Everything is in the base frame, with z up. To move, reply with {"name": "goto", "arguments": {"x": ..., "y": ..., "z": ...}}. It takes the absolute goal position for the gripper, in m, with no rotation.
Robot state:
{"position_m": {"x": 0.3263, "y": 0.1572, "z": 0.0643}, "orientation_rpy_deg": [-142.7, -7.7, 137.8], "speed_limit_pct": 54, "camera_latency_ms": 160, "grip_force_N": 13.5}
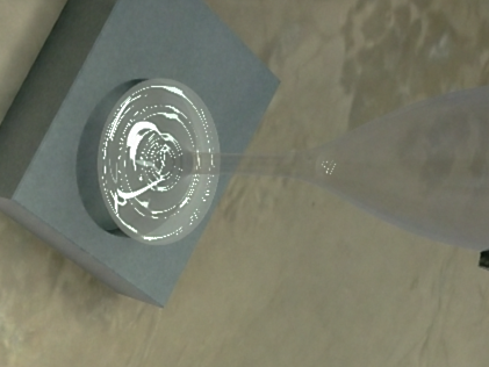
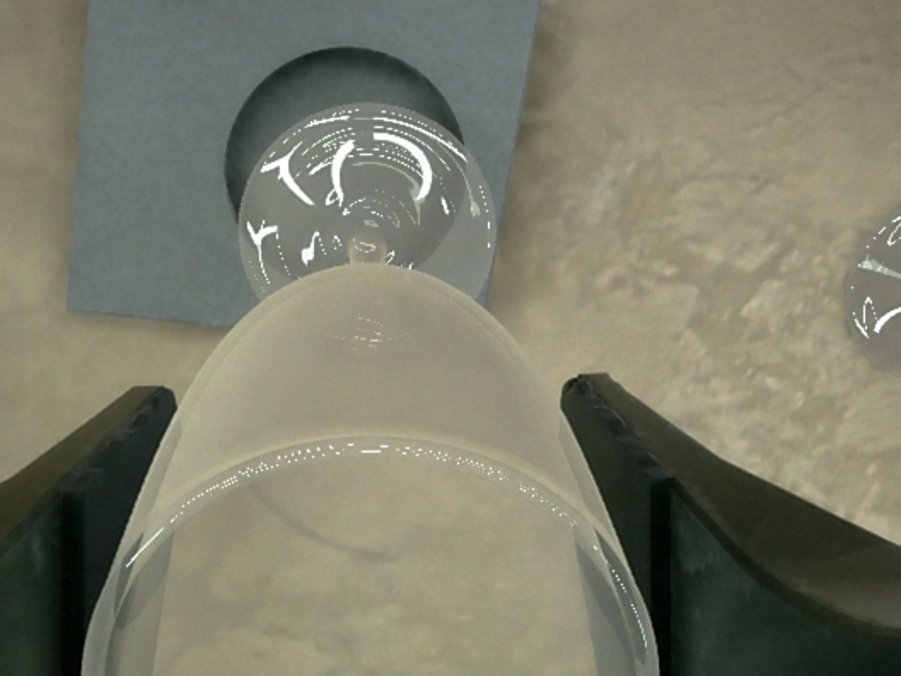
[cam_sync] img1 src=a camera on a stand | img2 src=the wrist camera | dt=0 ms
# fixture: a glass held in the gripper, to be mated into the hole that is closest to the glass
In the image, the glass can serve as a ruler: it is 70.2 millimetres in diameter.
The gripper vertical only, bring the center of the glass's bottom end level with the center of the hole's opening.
{"name": "goto", "arguments": {"x": 0.3263, "y": 0.1572, "z": 0.0374}}
